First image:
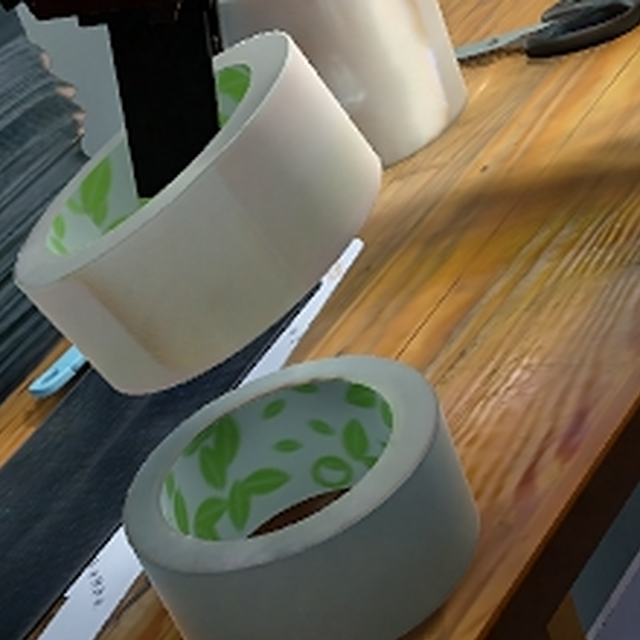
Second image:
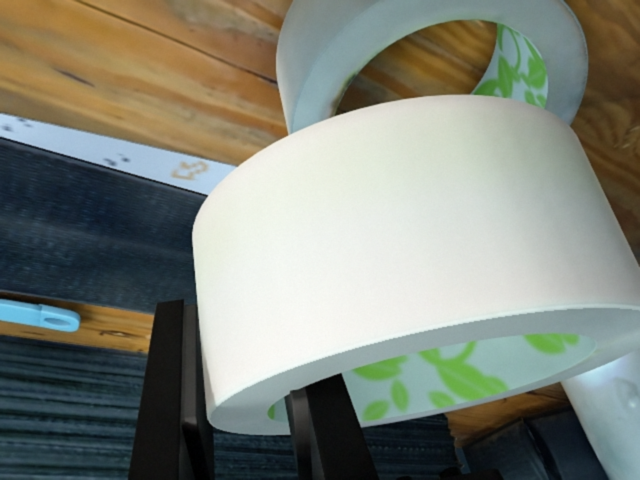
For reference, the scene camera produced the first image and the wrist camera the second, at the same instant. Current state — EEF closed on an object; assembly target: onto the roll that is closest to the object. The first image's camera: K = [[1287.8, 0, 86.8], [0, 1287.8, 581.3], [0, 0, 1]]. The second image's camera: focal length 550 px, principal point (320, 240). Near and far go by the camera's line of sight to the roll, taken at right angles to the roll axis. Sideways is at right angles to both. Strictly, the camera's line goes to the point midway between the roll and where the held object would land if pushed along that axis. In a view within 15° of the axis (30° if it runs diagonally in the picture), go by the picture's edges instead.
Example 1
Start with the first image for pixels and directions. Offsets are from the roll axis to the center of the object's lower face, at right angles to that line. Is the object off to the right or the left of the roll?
It's off to the right.
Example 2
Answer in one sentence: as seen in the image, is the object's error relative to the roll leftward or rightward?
Its error is rightward.
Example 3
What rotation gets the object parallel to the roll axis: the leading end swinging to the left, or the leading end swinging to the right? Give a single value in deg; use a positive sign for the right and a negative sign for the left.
-14
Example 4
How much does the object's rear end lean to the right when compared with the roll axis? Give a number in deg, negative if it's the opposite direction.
-14
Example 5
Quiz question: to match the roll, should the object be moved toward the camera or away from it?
Toward it
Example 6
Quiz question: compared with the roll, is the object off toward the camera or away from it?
Away from it
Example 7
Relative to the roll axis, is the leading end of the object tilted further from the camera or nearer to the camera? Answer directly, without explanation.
nearer
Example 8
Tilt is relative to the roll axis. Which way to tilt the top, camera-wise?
Toward the camera.
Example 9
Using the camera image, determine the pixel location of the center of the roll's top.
(272, 457)
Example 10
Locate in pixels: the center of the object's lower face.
(237, 271)
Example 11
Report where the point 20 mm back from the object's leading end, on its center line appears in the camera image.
(197, 223)
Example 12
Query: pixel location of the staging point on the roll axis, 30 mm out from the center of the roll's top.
(235, 381)
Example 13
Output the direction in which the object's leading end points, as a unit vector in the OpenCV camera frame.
[0.65, 0.63, 0.43]
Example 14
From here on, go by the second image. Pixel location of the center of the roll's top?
(439, 125)
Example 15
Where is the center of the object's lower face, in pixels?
(385, 224)
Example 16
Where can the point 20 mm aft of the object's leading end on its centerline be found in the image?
(402, 290)
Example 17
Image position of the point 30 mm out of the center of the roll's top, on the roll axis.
(468, 182)
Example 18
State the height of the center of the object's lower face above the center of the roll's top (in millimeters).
49
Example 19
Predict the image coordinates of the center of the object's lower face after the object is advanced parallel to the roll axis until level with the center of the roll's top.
(349, 119)
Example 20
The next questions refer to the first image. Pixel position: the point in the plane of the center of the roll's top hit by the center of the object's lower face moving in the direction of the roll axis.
(294, 394)
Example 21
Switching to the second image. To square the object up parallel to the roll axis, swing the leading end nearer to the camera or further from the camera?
further
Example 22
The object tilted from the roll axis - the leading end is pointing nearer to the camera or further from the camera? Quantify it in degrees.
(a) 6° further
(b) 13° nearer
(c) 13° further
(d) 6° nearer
b
